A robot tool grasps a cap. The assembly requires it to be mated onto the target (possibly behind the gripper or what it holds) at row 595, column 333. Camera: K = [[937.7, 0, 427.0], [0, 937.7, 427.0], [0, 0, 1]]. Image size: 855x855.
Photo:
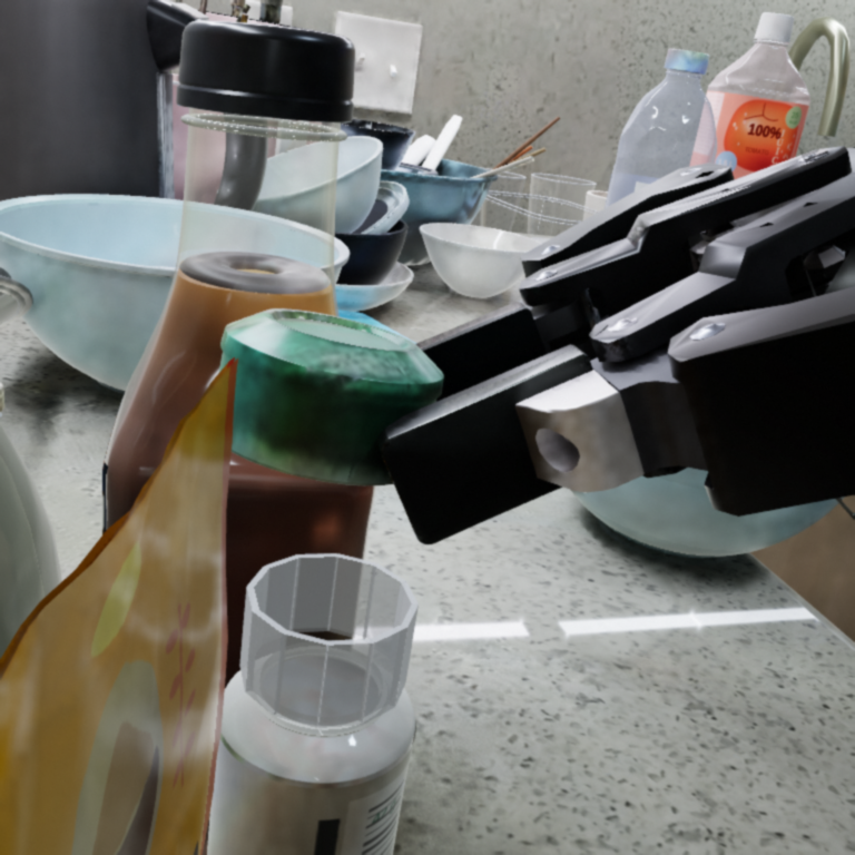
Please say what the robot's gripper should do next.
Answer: Tilt the cap's rear end 5° left and 6° to the near side, pivoting on its leading end. Move the cap 6.7 mm right and 1.4 mm to the near side. Then guide it straight on.
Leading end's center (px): (315, 448)
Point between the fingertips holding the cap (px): (382, 452)
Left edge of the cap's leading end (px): (209, 426)
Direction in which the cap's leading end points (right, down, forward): [-0.23, 0.94, 0.25]
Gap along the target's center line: 30.1 mm
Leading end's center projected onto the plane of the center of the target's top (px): (299, 588)
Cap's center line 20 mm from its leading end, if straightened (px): (326, 345)
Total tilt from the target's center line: 8°
